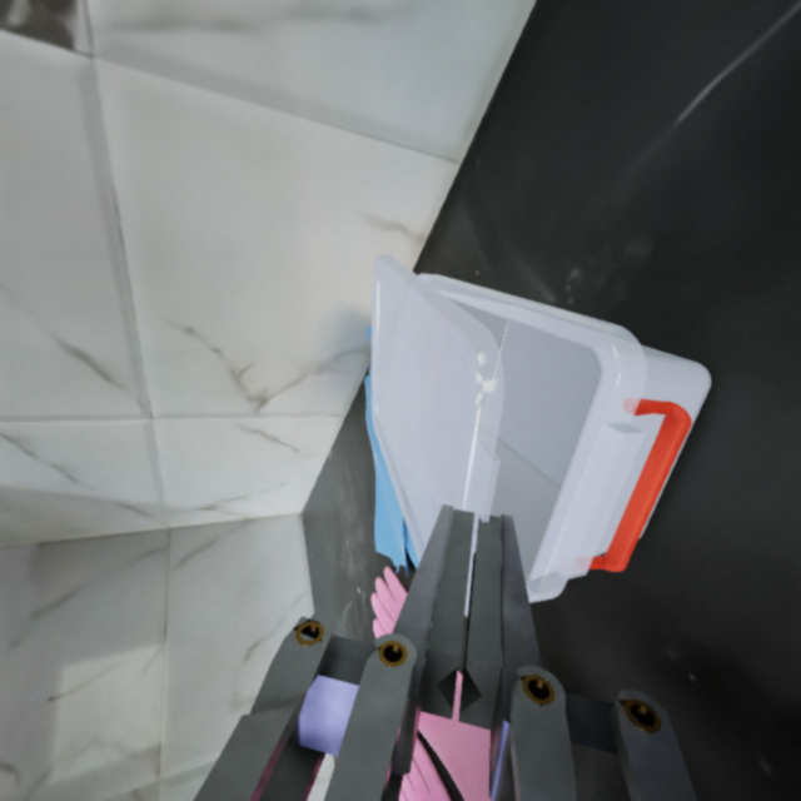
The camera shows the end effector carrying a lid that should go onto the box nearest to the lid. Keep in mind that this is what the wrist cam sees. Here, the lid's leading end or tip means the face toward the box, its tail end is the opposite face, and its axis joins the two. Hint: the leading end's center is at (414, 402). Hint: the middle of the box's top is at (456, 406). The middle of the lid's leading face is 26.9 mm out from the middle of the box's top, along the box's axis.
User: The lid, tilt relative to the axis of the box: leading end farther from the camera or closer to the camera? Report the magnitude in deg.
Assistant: Closer, 13°

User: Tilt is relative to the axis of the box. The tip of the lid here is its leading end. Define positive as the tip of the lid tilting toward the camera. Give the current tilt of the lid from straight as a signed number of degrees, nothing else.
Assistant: 13

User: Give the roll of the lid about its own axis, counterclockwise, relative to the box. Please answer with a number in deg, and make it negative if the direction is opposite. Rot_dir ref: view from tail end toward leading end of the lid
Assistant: -4

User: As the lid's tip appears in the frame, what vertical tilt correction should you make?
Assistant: Tip tilted down

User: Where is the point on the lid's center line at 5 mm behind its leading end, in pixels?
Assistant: (406, 402)

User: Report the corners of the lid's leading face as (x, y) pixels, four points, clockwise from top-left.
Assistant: (383, 249), (513, 347), (462, 637), (380, 421)

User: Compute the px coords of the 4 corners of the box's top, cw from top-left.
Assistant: (405, 268), (659, 344), (541, 638), (378, 430)

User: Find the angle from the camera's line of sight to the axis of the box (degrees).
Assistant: 57°

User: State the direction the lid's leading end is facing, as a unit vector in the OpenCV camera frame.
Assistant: [0.97, -0.07, 0.22]

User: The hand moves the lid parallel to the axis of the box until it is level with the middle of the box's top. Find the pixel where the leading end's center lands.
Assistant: (452, 402)
